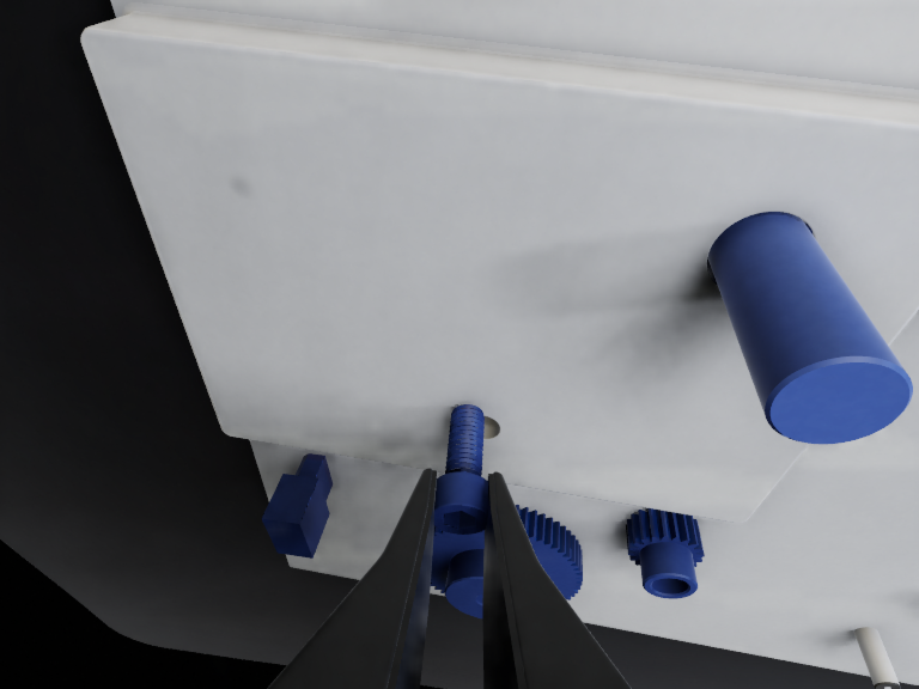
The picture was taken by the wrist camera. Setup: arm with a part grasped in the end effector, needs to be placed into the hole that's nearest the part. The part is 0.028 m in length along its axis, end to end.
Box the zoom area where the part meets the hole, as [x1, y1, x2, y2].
[360, 340, 560, 540]
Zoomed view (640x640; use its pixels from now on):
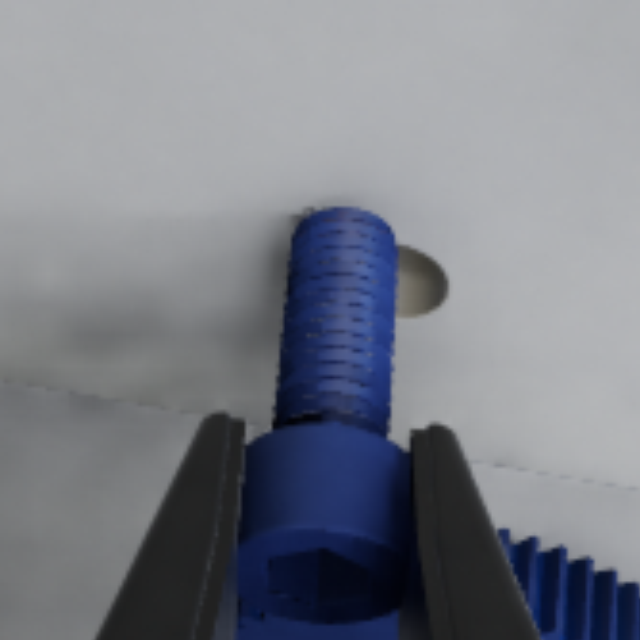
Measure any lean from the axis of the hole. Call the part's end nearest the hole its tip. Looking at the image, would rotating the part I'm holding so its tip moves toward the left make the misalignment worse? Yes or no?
Yes
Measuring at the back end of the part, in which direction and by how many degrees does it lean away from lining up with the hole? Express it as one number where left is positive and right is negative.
-5°
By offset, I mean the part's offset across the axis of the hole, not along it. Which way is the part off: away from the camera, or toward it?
toward
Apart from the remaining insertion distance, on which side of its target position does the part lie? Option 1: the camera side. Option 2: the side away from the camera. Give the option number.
1
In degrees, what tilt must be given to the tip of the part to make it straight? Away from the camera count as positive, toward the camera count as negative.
+2°
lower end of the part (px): x=345, y=241
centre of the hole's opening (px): x=390, y=283
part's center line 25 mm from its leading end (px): x=323, y=536
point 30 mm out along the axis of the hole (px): x=335, y=628
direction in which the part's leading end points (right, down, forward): [0.07, -0.69, 0.72]
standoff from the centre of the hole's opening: 1.1 mm
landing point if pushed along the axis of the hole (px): x=347, y=230
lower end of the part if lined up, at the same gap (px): x=389, y=293
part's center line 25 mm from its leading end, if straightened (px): x=291, y=523
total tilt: 6°
